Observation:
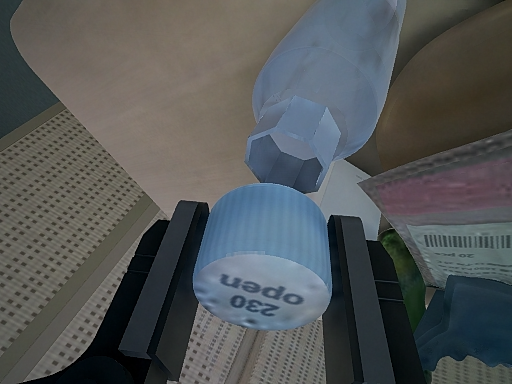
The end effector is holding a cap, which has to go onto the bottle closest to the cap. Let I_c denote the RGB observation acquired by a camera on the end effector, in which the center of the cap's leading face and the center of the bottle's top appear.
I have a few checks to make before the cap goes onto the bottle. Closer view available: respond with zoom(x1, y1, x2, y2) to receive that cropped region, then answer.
zoom(120, 50, 400, 330)
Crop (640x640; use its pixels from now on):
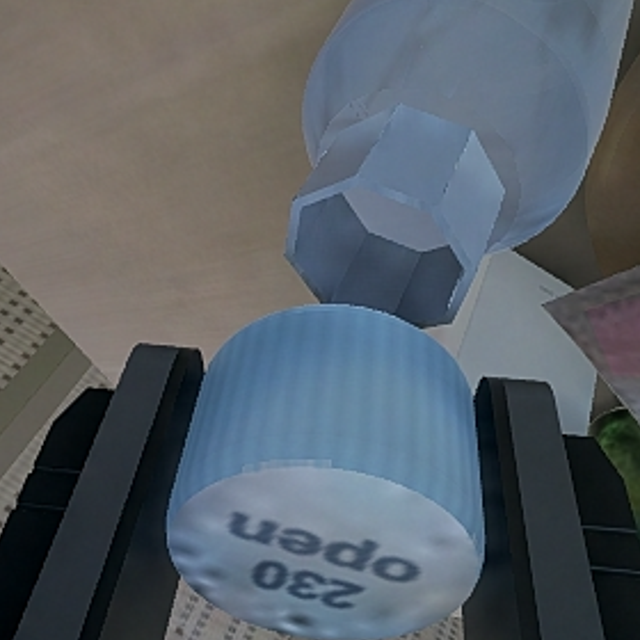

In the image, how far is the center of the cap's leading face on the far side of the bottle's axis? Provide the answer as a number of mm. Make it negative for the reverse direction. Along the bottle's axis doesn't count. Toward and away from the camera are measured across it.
5.3

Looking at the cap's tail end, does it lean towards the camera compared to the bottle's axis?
Yes

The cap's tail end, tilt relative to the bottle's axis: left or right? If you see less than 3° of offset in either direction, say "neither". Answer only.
Right
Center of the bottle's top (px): [374, 263]
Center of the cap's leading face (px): [335, 407]
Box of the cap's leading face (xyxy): [204, 299, 472, 490]
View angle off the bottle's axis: 45°
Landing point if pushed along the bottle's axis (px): [386, 297]
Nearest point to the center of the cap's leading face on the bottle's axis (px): [318, 372]
